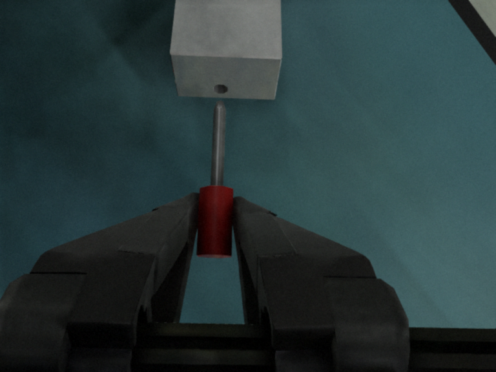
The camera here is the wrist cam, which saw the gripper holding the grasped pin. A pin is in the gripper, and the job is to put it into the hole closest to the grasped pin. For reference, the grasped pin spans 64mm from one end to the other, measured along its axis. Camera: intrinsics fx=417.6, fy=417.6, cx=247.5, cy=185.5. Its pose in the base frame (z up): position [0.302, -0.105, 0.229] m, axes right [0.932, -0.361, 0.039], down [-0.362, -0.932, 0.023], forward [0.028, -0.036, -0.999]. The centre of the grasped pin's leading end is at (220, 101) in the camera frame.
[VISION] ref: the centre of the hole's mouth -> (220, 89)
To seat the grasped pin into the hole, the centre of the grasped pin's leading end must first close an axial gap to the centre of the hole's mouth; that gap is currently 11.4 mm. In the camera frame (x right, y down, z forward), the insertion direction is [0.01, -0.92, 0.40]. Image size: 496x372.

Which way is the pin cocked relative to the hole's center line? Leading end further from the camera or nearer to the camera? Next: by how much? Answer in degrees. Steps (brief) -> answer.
If it were straight, the pin would be seen about 55° from end-on
It's seen about 64° from end-on
Its tail end leans 64 - 55 = 9° further from the camera, so its leading end points nearer to the camera
Answer: 9° nearer
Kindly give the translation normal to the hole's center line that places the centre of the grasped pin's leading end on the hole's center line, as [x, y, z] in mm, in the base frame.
[-1.5, -2.5, -6.3]
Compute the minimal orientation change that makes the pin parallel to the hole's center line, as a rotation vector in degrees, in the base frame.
[-8, 3, 0]
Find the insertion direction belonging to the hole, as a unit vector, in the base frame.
[0.36, 0.83, -0.42]
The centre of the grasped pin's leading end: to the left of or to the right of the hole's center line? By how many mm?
0.1 mm right
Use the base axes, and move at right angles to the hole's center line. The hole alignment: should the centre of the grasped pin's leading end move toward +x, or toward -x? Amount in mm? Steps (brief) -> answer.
Move to the right ≈ -0.1 mm, along [0.91, -0.41, -0.04]
Move further from the camera ≈ 6.9 mm, along [-0.20, -0.37, -0.91]
x: -0.1 × 0.91 + 6.9 × -0.2 = -1.5 mm
Answer: 1.5 mm -x
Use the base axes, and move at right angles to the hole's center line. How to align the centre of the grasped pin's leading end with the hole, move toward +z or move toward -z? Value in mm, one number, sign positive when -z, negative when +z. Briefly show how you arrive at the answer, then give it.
Move to the right ≈ -0.1 mm, along [0.91, -0.41, -0.04]
Move further from the camera ≈ 6.9 mm, along [-0.20, -0.37, -0.91]
z: -0.1 × -0.04 + 6.9 × -0.91 = -6.3 mm
Answer: +6.3
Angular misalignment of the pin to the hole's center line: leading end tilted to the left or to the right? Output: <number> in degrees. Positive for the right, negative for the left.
-1
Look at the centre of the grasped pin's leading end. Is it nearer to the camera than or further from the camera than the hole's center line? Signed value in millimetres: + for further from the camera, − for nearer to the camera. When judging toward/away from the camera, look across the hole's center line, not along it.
-6.9
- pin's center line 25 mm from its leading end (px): (217, 158)
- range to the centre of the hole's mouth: 19.0 cm
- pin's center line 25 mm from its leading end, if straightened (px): (217, 154)
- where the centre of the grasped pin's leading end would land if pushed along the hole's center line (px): (221, 79)
